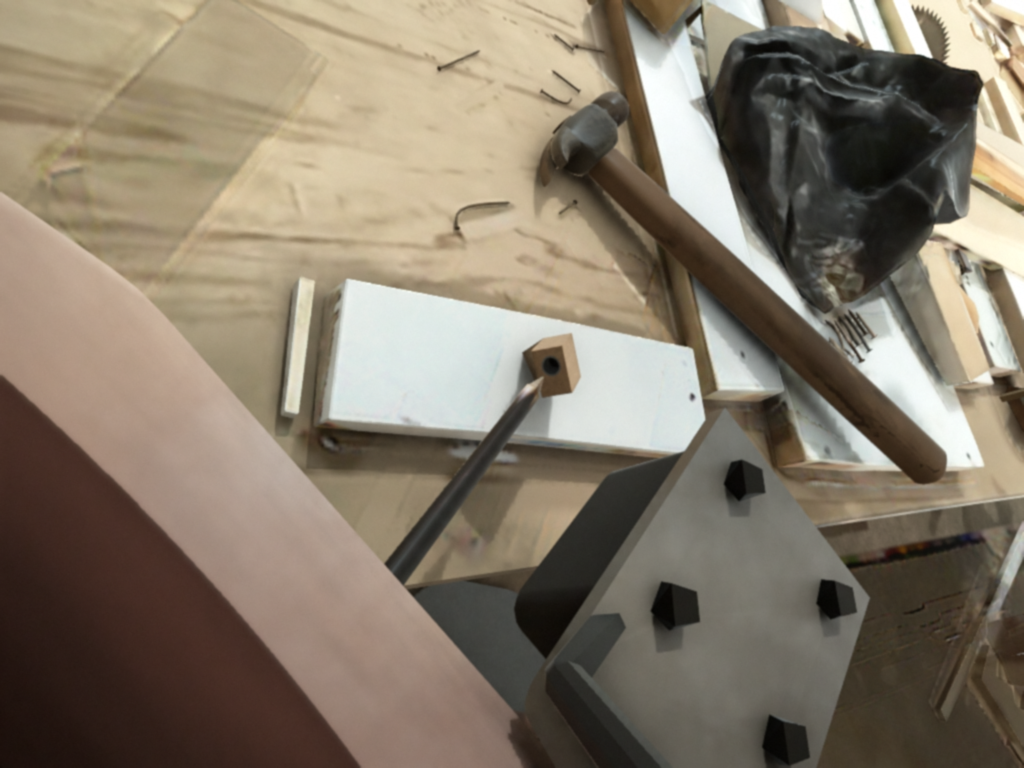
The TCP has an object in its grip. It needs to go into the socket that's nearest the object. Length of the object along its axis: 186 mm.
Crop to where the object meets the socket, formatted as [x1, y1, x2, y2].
[500, 320, 600, 420]
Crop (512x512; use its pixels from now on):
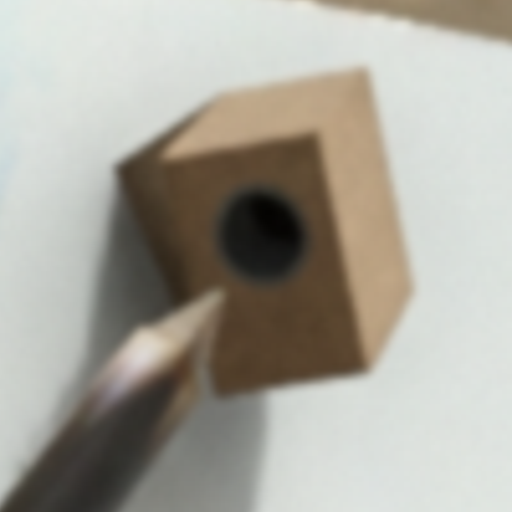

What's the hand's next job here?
Tilt the object's rear end 7.7° right and 10.4° toward the top of the picture, pivoting on its leading end. Move the object 0.2 cm right and 0.3 cm toward the top of the picture. Then guide it straight in.

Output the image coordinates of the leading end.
[220, 293]

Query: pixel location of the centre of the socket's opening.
[260, 235]

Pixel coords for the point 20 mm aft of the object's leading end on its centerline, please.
[135, 405]

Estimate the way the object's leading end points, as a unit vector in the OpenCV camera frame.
[0.36, -0.42, 0.83]

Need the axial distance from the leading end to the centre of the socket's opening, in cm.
0.9 cm

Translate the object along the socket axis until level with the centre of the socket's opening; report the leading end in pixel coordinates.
[241, 265]

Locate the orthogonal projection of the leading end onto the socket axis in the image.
[241, 262]
